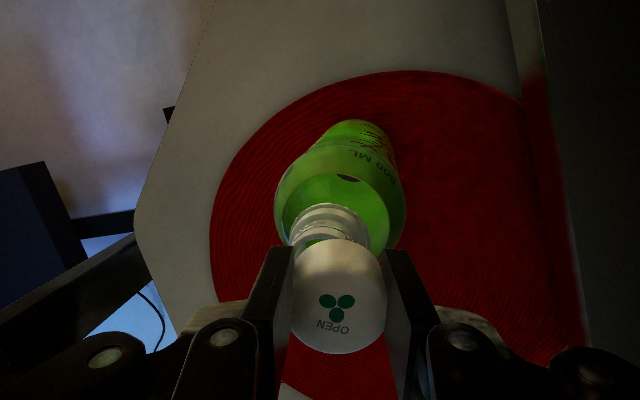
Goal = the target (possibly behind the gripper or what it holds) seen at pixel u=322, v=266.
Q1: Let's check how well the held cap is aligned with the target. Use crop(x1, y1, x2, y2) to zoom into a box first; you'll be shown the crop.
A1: crop(220, 200, 420, 400)
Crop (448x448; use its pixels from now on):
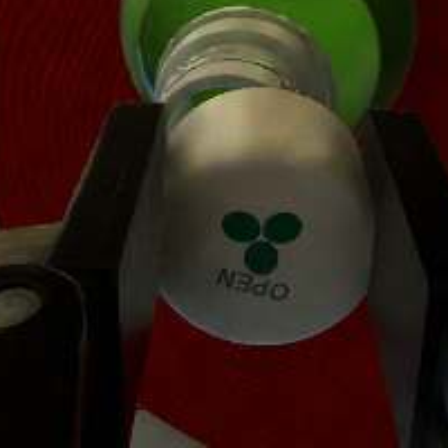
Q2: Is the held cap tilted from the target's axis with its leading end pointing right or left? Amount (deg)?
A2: 6.3° left
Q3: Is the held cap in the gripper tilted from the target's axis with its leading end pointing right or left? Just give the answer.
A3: left
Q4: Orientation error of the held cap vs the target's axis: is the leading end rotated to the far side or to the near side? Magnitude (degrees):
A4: 1.4° to the far side
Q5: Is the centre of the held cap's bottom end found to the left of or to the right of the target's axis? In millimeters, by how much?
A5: 5.8 mm right
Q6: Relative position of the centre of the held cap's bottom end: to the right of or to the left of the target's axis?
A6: right
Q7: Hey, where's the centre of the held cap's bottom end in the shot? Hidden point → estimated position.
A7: (260, 179)
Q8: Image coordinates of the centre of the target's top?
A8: (228, 148)
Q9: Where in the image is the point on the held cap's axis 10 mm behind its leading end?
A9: (261, 218)
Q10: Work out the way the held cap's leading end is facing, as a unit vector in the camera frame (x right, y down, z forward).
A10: [0.04, -0.30, 0.95]
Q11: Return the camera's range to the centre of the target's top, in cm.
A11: 12.4 cm
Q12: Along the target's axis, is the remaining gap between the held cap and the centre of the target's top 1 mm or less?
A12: no
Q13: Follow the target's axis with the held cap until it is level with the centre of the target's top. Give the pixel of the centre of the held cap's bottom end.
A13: (266, 153)
